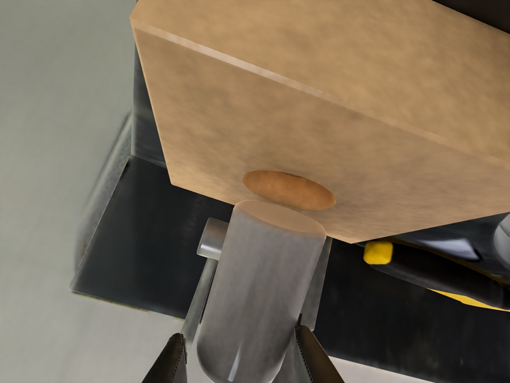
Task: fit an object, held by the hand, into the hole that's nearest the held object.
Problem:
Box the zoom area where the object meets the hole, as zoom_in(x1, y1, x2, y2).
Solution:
zoom_in(170, 73, 480, 383)
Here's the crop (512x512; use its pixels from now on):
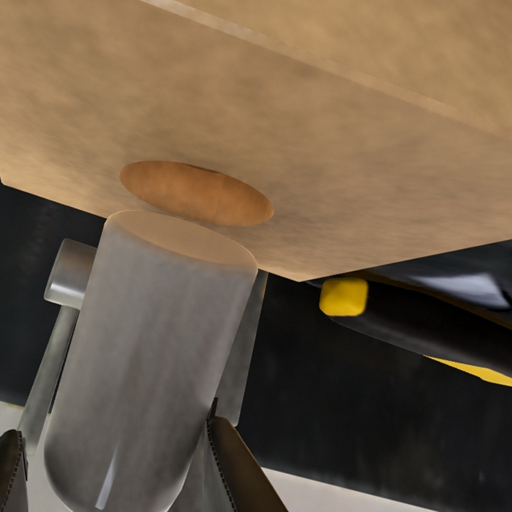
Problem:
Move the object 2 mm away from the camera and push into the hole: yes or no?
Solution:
No. Tilt the object's tail end 3° right and 29° toward the camera, pivoting on its leading end. Then make that move, and slide it straight in.
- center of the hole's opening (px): [194, 196]
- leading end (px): [183, 234]
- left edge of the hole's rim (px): [119, 177]
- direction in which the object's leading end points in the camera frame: [0.28, -0.94, -0.19]
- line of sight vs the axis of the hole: 71°
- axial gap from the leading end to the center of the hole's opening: 8 mm
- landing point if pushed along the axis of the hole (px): [194, 193]
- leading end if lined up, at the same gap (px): [183, 237]
